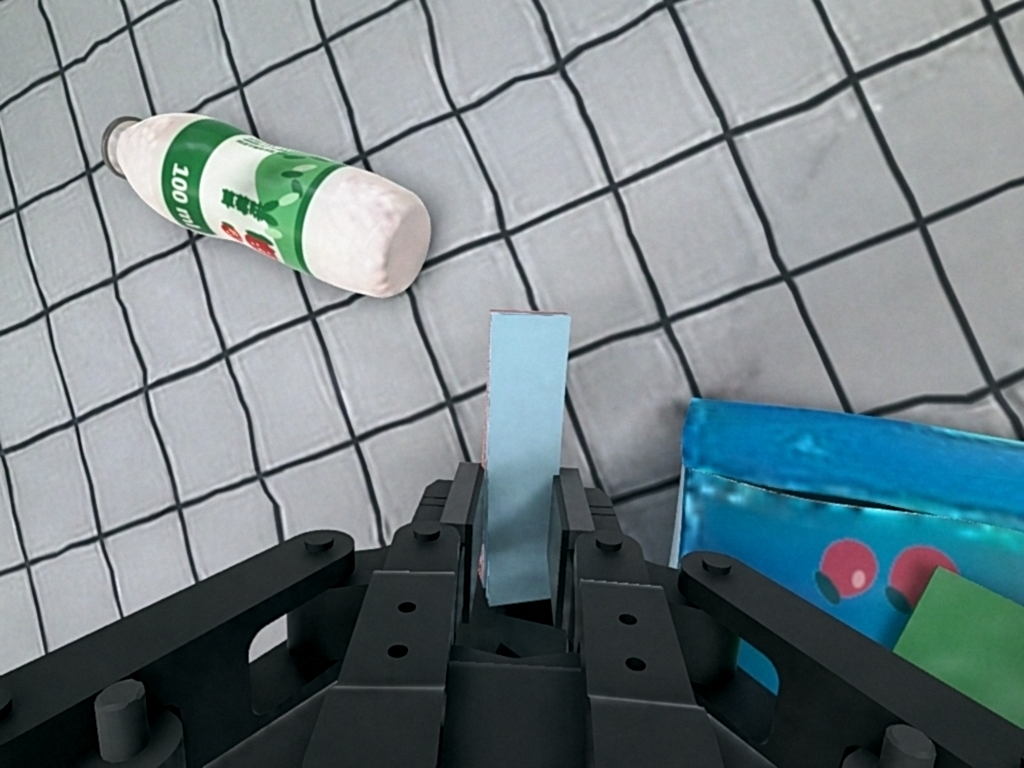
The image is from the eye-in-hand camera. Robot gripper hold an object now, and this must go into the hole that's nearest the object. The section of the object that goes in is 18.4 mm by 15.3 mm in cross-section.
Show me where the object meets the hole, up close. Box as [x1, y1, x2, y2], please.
[370, 300, 810, 740]
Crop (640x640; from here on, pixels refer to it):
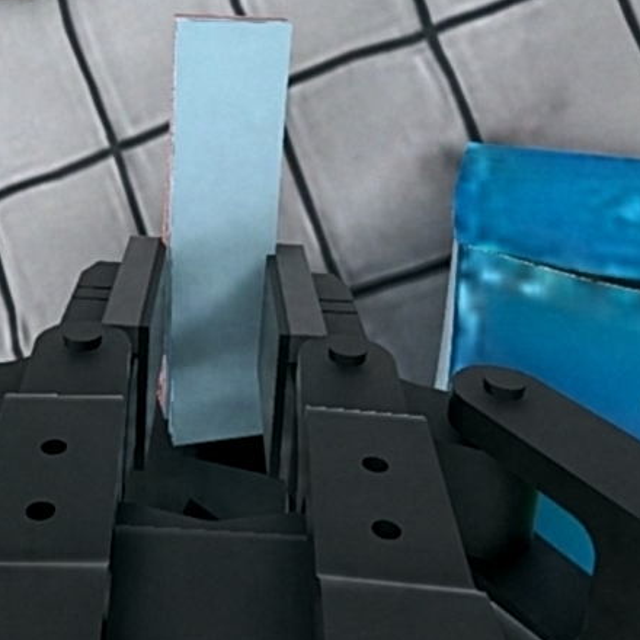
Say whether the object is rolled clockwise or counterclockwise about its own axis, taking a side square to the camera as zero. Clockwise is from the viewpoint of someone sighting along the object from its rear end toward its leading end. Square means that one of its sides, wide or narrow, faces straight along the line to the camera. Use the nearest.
counterclockwise
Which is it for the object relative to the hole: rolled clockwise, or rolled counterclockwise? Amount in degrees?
counterclockwise, 30 degrees
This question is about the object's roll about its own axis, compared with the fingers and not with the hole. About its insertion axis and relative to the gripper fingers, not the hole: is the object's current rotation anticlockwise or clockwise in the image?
anticlockwise
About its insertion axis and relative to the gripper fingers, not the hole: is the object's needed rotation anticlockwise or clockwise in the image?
clockwise
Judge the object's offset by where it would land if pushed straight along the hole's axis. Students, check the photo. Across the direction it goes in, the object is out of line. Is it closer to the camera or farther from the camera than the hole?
Farther
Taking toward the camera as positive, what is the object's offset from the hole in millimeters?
-3.6 mm
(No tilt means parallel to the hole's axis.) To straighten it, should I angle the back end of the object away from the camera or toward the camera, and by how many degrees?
Away from the camera, 12 degrees
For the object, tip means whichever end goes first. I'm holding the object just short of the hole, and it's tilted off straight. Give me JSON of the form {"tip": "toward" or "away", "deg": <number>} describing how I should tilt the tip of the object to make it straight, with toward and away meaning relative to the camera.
{"tip": "toward", "deg": 12}
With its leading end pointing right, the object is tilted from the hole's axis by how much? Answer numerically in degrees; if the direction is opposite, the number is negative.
0
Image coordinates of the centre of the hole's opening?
[242, 441]
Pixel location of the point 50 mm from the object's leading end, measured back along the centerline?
[225, 169]
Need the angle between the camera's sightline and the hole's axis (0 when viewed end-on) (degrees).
58 degrees
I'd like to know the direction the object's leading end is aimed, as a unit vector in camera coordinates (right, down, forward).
[-0.05, 0.91, 0.41]
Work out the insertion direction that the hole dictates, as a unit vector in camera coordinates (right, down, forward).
[-0.07, 0.97, 0.22]
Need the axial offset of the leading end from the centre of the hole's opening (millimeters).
3.6 mm
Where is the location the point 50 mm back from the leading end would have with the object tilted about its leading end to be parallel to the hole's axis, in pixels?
[228, 147]
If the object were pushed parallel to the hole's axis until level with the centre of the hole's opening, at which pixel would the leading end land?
[207, 427]
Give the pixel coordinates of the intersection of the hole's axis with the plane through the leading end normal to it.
[243, 423]
